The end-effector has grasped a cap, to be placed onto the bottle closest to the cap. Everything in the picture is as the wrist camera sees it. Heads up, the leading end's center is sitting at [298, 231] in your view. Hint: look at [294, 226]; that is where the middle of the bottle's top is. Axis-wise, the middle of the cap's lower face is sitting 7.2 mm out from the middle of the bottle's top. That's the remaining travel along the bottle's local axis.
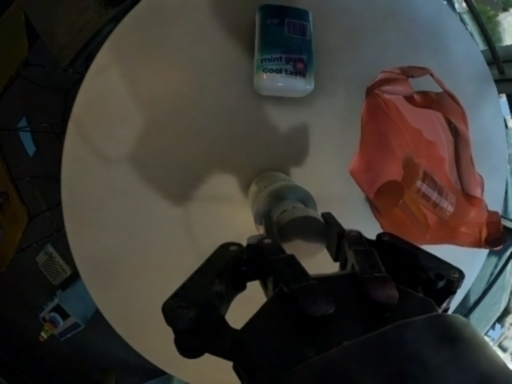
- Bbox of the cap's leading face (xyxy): [271, 207, 323, 253]
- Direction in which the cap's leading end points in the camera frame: [-0.03, -0.35, 0.94]
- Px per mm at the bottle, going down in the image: 1.2
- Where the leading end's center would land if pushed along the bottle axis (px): [295, 227]
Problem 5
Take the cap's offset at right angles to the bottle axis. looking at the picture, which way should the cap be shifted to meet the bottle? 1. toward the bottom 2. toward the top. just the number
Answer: 2
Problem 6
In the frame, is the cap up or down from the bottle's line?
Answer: It's down from the line in the frame.
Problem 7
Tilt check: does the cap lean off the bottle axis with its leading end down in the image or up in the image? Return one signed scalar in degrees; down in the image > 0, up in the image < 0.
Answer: -7
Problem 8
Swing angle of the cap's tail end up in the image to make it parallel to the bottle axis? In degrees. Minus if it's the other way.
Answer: 7
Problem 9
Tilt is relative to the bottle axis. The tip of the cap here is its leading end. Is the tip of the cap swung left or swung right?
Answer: It's swung right.
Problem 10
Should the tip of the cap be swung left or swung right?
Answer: It should be swung left.
